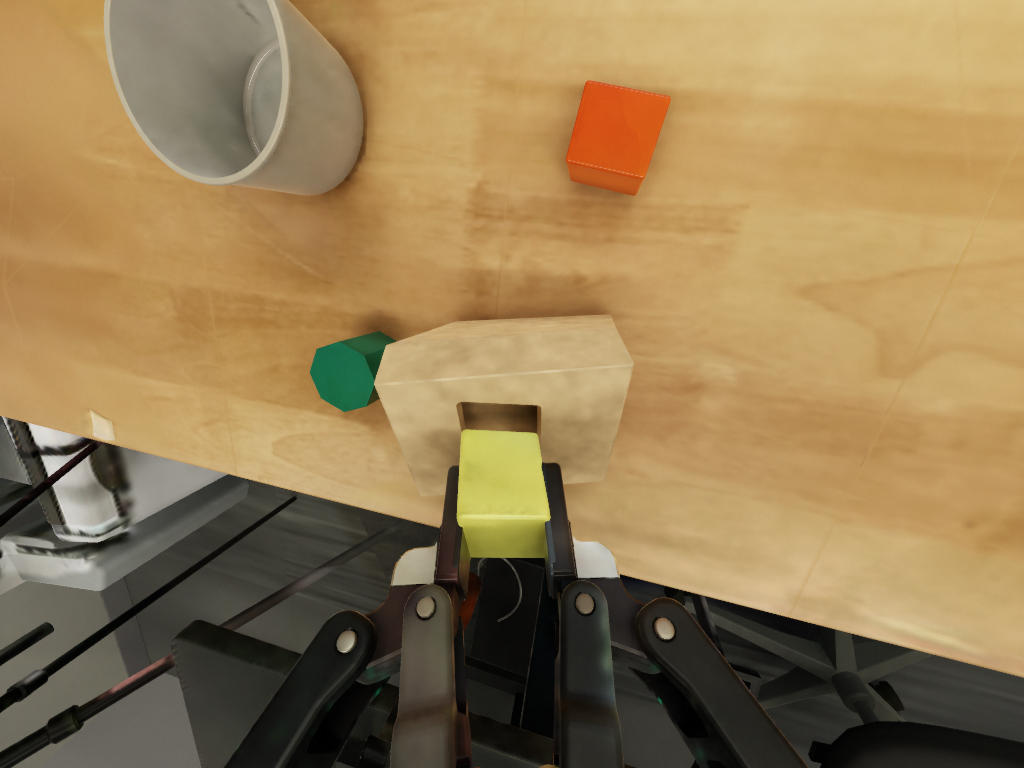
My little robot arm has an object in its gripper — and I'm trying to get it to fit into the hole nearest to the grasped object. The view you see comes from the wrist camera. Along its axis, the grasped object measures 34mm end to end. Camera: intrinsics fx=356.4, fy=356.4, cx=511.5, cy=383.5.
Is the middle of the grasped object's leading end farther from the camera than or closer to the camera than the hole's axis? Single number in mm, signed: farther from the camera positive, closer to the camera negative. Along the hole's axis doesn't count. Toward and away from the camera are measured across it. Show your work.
Leading end at (502, 454), hole at (501, 431)
Gap along the axis ≈ 8.6 mm
Pushed straight in, it lands at (501, 436)
Its miss has a component of 5.4 px farther from the camera
Scale that way ≈ 1.58 px/mm
Offset = 5.4 / 1.58 = 3.4 mm
Answer: +3.4
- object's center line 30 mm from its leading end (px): (505, 528)
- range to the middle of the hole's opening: 14.5 cm
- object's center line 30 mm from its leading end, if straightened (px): (506, 528)
